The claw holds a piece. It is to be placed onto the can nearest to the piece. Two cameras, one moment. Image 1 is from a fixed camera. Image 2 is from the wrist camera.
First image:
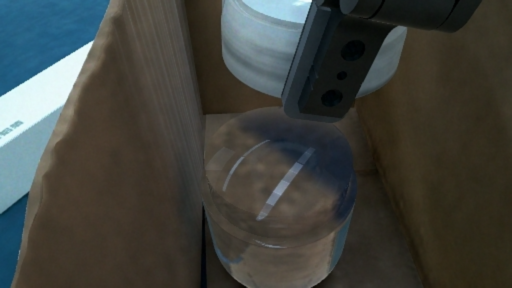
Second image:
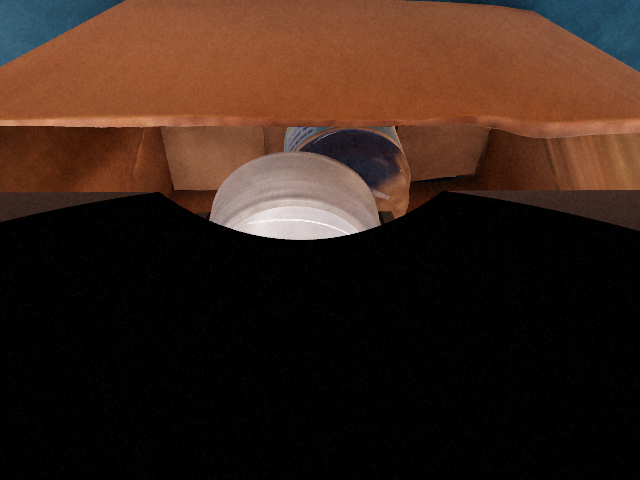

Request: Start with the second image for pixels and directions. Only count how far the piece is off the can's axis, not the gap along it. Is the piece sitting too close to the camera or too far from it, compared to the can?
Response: Too close
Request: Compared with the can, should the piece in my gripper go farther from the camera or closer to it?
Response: It should go farther from the camera.
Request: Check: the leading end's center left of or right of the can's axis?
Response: left
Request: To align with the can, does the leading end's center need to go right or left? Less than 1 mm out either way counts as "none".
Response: right
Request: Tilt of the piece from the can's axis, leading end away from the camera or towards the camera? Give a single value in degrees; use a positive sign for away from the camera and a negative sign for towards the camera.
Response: 2.5
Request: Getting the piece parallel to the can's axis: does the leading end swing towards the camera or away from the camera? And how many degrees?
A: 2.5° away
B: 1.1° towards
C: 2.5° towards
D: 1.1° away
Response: C
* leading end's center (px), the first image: (308, 49)
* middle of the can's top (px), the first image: (277, 153)
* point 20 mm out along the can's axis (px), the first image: (277, 118)
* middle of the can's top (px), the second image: (349, 205)
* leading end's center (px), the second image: (295, 224)
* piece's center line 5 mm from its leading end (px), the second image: (295, 231)
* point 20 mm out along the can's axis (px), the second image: (354, 231)
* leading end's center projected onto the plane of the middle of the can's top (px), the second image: (295, 181)
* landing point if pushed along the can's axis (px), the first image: (304, 107)
